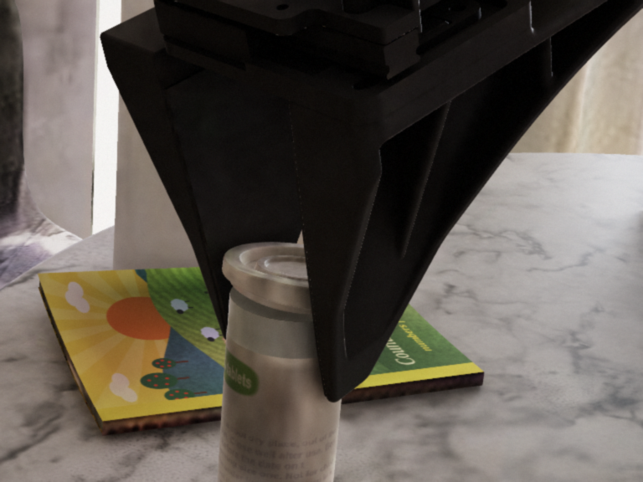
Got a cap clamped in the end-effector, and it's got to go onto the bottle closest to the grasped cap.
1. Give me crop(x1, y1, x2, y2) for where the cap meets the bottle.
crop(180, 140, 440, 400)
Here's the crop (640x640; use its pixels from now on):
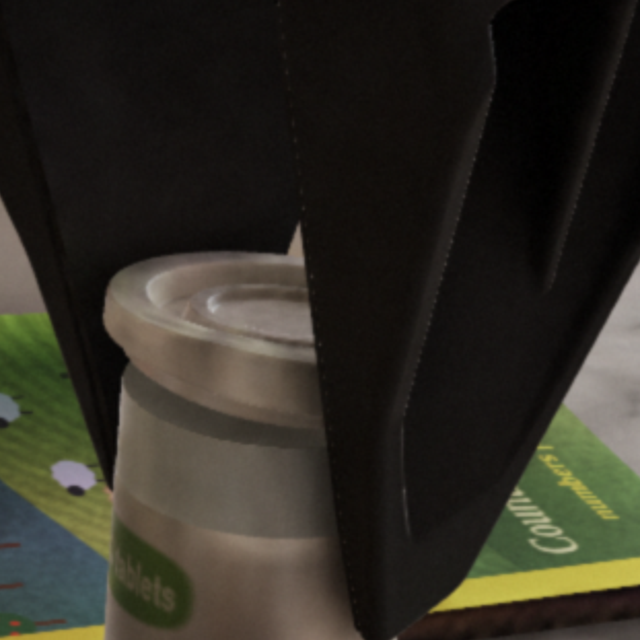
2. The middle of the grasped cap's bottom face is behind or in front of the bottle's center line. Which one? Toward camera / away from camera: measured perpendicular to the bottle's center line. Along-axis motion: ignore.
behind
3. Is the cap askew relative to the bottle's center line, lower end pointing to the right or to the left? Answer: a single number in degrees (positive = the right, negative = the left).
-3
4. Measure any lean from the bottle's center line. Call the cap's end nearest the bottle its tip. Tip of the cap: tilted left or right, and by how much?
Left by 3°
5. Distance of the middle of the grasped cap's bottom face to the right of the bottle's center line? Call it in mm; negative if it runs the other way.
1.1
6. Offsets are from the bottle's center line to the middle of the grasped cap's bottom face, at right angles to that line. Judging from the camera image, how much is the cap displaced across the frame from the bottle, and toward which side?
1.1 mm toward the right
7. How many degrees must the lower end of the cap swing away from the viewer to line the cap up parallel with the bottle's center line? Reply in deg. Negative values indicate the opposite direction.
1
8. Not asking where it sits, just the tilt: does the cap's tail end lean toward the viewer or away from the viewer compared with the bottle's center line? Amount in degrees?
away, 1 deg
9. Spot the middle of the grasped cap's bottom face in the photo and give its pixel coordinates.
[284, 368]
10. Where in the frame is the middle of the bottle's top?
[271, 385]
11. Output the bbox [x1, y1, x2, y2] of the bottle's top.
[121, 329, 419, 447]
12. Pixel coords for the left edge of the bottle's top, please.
[121, 373]
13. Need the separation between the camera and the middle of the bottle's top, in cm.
29.0 cm
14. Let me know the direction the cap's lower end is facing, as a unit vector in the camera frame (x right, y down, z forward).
[-0.14, 0.93, 0.33]
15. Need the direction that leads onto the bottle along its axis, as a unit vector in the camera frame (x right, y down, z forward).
[-0.09, 0.94, 0.34]
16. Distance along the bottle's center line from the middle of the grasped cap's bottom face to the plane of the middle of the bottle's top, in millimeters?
1.1 mm
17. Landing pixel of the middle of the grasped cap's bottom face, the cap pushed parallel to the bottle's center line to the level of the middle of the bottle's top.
[283, 378]
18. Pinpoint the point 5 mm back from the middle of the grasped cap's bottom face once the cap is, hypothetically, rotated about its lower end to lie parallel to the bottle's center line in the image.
[288, 319]
